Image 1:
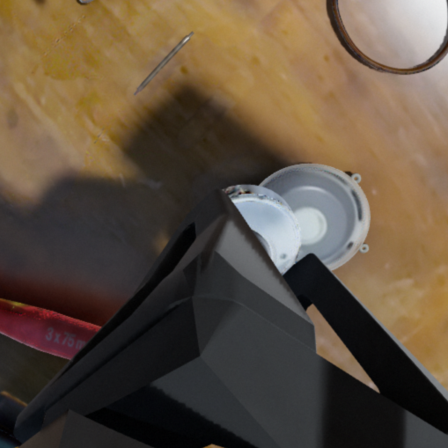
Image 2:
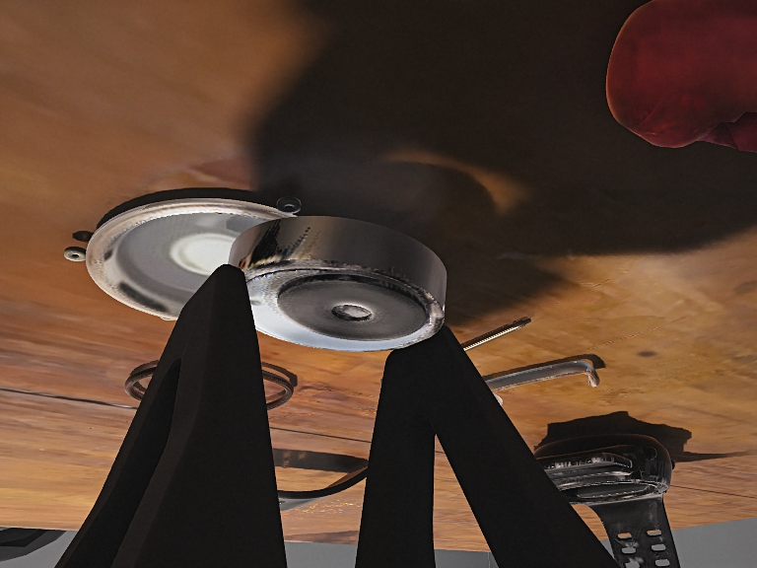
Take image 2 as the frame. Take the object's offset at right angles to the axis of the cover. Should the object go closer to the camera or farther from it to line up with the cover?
Farther
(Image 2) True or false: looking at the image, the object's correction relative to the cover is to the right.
False
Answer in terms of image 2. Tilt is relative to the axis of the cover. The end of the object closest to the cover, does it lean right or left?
It leans right.
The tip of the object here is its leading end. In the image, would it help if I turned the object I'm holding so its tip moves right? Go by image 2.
No
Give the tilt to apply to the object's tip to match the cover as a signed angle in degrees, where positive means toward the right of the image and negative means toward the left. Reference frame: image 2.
-8°
